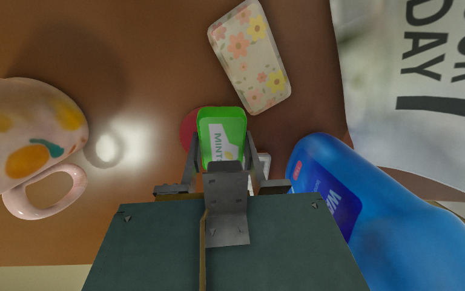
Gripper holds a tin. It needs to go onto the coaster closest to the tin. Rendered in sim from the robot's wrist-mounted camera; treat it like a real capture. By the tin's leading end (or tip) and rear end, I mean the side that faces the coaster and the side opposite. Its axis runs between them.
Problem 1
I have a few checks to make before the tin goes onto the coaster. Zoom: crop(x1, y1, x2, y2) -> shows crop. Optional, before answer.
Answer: crop(150, 50, 300, 200)
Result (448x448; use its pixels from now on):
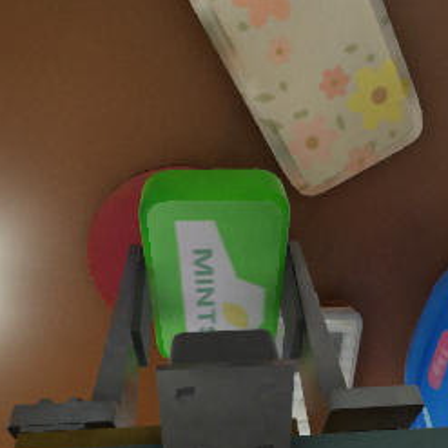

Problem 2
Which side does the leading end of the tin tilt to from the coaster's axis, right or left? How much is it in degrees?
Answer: 1° left

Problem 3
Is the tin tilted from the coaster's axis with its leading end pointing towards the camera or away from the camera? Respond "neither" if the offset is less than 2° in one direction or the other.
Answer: towards

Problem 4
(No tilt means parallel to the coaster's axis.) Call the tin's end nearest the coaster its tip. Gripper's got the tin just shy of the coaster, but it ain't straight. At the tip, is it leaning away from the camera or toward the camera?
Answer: Toward

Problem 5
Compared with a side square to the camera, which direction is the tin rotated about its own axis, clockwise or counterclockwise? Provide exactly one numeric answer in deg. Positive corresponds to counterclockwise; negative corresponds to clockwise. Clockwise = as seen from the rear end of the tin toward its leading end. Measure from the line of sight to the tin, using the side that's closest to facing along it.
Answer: -2

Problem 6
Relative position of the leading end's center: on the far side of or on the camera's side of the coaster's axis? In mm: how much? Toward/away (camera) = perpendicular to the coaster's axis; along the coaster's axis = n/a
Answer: 12.3 mm to the camera's side

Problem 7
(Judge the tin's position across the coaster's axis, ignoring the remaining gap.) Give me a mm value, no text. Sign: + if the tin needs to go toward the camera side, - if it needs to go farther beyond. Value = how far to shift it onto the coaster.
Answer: -12.3

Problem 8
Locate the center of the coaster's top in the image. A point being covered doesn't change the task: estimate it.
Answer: (184, 261)

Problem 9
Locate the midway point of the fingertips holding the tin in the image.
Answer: (215, 265)

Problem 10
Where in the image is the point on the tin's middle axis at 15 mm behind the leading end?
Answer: (216, 282)

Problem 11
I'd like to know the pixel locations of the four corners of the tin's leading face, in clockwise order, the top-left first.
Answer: (141, 168), (283, 167), (268, 327), (162, 332)

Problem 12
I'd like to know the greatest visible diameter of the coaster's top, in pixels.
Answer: 192

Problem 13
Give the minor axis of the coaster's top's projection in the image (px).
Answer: 174

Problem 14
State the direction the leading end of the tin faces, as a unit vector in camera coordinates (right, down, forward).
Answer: [-0.09, -0.64, 0.77]

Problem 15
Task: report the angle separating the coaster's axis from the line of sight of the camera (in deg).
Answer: 24

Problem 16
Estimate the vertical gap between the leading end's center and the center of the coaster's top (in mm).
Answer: 27.2

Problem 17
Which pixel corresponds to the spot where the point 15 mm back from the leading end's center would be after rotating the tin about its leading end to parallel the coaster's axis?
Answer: (216, 275)

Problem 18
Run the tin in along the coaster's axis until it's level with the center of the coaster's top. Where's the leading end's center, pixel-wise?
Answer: (213, 237)

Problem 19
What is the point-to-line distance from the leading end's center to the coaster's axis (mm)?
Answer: 18.5
